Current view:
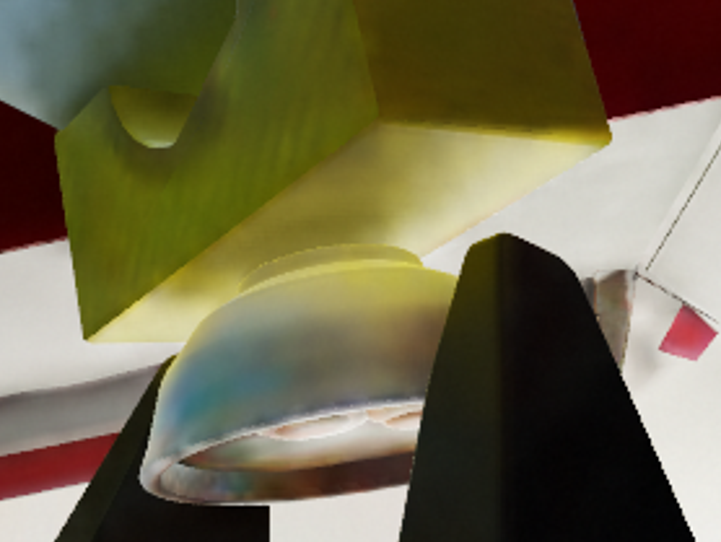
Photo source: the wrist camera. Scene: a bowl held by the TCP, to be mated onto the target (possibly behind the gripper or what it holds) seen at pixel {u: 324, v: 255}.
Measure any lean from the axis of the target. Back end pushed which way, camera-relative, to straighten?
Away from the camera.
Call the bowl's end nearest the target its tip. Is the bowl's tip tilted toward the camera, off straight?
No.
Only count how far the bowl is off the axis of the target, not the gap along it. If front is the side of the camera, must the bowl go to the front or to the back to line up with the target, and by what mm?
To the back, 2.2 mm.
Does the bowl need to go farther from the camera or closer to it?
Farther from the camera, by 2.2 mm.
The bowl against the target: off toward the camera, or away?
toward the camera
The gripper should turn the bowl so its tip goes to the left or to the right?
So the tip goes to the left.
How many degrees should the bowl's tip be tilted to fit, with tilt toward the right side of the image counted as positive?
-3°
